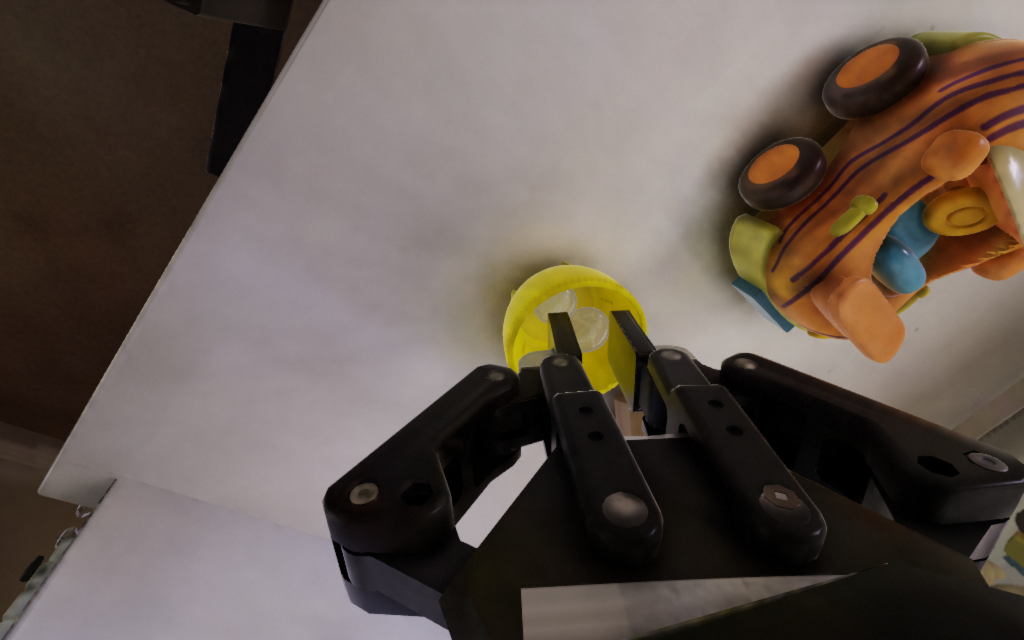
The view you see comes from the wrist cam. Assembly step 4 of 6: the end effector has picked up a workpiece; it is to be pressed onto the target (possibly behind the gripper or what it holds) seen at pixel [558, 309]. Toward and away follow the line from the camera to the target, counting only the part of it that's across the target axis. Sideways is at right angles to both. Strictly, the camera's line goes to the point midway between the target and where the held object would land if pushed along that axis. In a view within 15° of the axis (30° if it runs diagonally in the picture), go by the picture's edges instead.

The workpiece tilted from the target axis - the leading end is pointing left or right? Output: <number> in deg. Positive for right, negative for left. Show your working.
Leading end at [584, 326]
10 mm back along its center line: [588, 341]
If it were straight, that would be at [593, 339]
The difference has a component of 4.5 px left
At about 2.71 px/mm, that's 4.5 / 2.71 = 1.7 mm
Its rear end leans asin(1.7 / 10) = 10° that way, so its leading end points right
Answer: 10
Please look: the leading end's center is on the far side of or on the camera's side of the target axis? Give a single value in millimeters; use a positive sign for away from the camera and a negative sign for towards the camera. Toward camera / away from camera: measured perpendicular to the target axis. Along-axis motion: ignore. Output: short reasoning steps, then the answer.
Leading end at [584, 326], target at [558, 309]
Gap along the axis ≈ 23.7 mm
Pushed straight on, it lands at [566, 299]
Its miss has a component of 4.7 px towards the camera
Scale that way ≈ 1.92 px/mm
Offset = 4.7 / 1.92 = 2.4 mm
Answer: -2.4
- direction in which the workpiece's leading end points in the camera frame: [-0.04, -0.56, 0.83]
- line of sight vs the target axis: 33°
